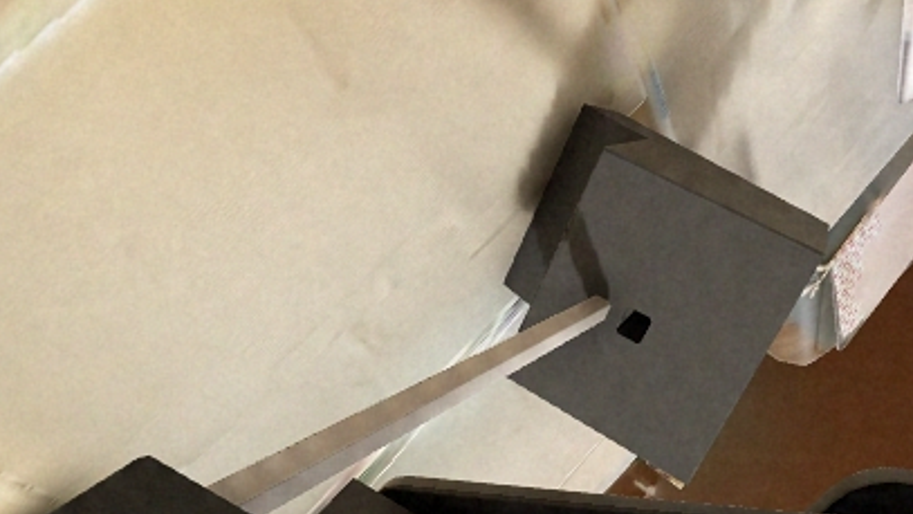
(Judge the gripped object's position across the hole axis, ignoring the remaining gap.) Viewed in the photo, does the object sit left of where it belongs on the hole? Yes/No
Yes
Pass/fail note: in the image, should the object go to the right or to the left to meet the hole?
To the right
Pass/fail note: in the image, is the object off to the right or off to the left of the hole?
Off to the left
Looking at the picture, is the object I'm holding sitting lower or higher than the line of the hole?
higher
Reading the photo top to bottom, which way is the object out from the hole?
Toward the top
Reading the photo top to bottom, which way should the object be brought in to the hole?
Toward the bottom
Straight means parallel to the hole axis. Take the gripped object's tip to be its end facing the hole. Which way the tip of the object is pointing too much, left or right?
It points too much to the right.
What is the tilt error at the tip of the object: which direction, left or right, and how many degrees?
Right, 5°
